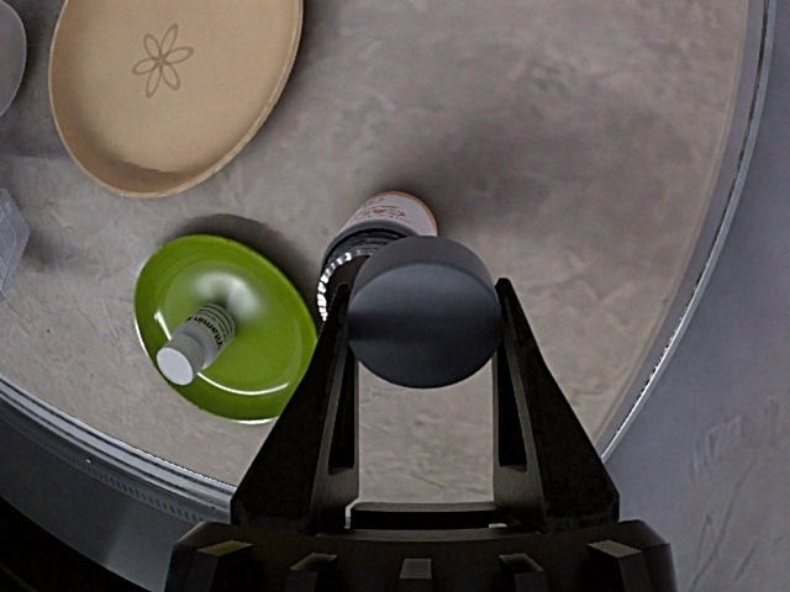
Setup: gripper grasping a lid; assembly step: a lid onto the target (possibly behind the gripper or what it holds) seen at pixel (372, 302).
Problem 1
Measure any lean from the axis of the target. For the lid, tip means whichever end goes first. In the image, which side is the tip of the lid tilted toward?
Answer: Left
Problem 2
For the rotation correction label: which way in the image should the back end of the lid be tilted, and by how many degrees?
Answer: Left, 2°
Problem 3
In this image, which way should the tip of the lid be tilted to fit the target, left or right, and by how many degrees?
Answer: Right, 2 degrees
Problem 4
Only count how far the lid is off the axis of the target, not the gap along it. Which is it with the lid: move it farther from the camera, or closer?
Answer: Move it farther from the camera, 6.2 mm.
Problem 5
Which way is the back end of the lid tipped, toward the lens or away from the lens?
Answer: Away from the lens
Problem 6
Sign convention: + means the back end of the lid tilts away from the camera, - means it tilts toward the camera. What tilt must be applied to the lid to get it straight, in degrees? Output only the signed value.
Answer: -8
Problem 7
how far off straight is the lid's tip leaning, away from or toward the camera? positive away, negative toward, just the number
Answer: -8°
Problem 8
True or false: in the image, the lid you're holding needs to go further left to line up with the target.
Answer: True
